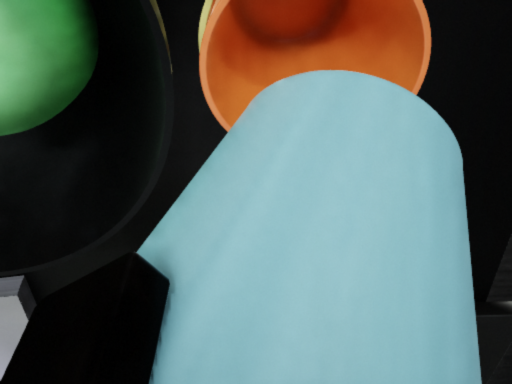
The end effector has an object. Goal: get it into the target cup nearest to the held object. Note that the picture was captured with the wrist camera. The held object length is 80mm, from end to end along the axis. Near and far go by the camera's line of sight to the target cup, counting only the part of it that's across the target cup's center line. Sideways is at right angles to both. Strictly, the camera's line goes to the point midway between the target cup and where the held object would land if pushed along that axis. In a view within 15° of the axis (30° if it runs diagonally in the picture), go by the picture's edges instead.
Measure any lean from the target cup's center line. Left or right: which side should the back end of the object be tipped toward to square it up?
Right
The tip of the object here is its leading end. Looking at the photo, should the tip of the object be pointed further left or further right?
It should be pointed further left.
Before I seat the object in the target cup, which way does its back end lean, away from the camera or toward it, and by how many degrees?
Away from the camera, by 2 degrees.
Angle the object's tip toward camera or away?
away
